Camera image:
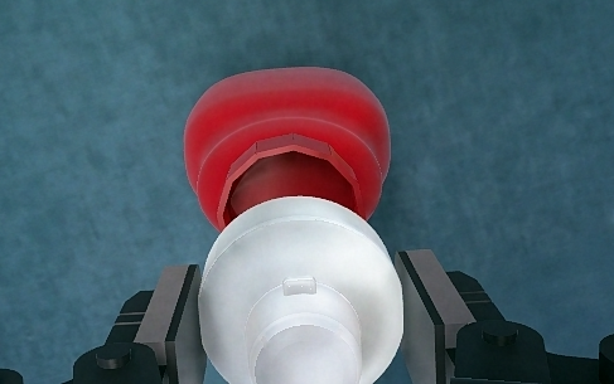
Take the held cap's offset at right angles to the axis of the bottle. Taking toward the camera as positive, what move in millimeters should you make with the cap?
10 mm

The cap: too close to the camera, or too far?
Too far
